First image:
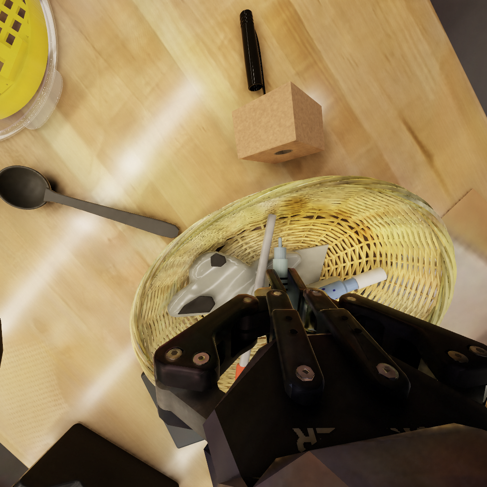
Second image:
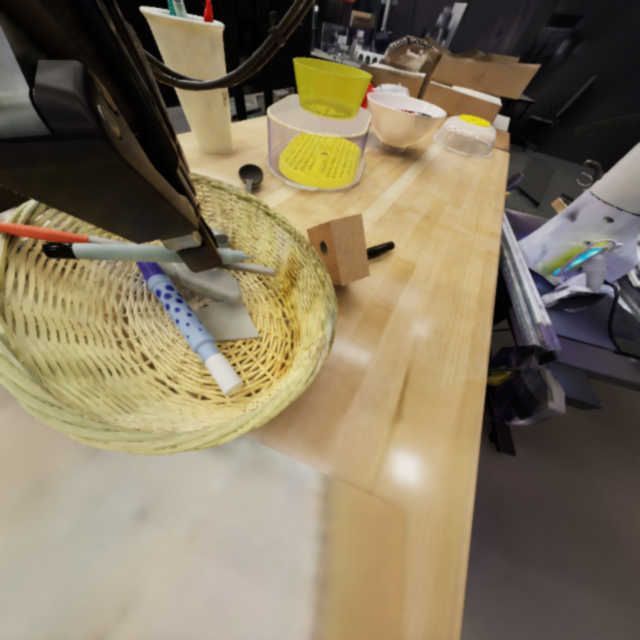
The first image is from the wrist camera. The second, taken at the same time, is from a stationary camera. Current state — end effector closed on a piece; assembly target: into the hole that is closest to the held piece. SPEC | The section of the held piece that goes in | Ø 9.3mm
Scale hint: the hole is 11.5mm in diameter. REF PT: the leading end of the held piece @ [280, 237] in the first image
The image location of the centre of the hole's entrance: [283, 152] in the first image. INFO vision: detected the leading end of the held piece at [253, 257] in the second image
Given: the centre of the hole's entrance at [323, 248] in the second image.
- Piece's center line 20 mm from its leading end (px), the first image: [280, 263]
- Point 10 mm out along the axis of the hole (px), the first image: [284, 166]
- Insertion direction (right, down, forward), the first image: [-0.14, -0.98, -0.16]
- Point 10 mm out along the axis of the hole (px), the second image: [314, 250]
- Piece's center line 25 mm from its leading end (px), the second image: [219, 256]
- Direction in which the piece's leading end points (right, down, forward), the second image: [0.87, -0.12, 0.48]
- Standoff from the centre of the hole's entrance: 61 mm
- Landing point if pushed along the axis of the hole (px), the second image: [318, 240]
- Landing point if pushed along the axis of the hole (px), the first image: [270, 153]
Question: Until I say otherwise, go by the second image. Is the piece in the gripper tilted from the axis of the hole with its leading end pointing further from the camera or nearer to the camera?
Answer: Further
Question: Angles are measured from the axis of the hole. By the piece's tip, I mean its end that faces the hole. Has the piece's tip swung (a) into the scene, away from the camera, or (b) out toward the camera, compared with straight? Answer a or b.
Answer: a
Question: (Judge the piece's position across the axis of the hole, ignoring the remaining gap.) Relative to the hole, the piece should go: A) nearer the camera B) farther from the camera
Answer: A
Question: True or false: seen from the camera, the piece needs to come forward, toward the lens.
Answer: True
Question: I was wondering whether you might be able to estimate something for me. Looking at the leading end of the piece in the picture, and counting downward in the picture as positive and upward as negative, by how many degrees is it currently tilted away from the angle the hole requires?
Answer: +16°
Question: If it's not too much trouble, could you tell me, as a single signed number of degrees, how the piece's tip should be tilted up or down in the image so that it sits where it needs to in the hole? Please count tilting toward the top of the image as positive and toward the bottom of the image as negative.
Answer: +16°
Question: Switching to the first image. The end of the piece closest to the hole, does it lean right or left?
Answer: It leans right.
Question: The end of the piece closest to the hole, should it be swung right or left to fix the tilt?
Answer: It should be swung left.
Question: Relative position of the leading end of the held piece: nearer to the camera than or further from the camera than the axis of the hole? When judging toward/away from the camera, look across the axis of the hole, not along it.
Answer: Nearer
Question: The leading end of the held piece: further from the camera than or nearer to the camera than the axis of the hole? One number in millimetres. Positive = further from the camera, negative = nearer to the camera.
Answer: -3
